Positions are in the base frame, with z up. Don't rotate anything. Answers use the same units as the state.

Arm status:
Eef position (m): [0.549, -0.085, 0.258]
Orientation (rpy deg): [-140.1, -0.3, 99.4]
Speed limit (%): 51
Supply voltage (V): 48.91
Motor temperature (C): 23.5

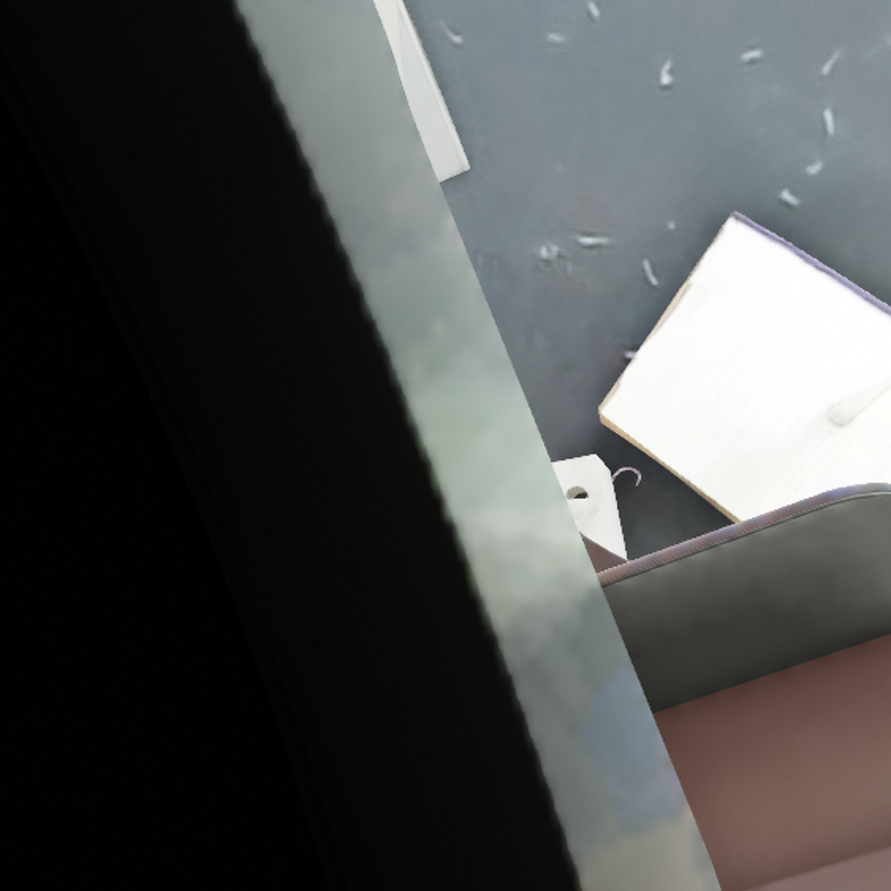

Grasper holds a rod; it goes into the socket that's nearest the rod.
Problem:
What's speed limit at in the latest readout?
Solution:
51%
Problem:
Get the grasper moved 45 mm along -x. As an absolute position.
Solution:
[0.504, -0.085, 0.258]
